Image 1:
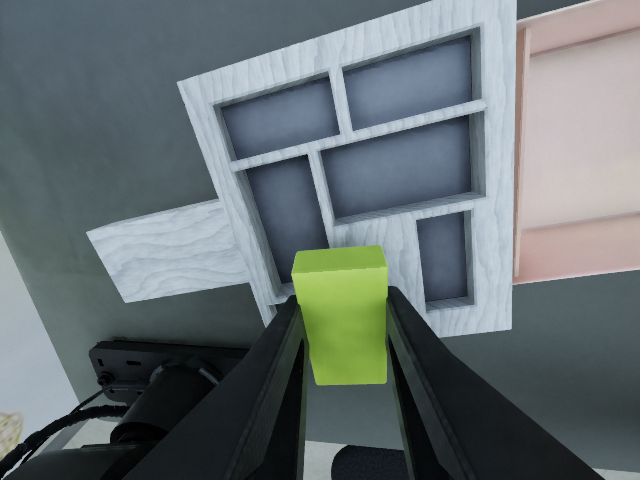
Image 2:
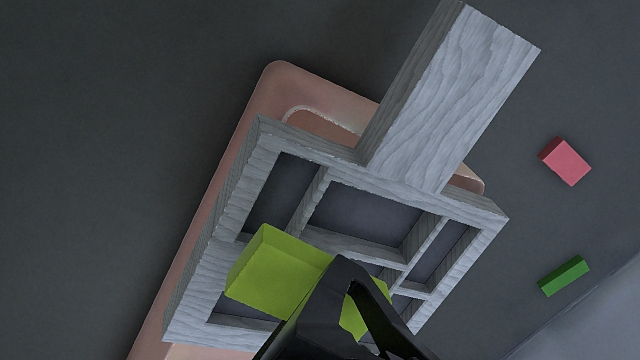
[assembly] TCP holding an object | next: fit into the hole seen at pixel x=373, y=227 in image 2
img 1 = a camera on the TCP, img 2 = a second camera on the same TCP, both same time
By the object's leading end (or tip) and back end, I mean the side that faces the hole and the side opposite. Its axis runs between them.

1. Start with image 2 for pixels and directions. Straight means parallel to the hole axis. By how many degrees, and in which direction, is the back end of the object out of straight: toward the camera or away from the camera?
7°, toward the camera

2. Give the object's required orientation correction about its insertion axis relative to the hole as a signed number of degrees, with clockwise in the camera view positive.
-7°

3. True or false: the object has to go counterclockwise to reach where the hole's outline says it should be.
True.

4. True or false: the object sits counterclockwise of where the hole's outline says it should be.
False.

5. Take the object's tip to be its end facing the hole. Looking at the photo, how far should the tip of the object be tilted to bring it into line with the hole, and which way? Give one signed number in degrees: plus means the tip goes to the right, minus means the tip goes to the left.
-7°

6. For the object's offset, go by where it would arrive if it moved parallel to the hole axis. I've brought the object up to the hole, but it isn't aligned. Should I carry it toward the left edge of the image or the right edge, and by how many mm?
The right edge, 33.5 mm

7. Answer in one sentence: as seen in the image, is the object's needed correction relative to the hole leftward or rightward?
Its needed correction is rightward.
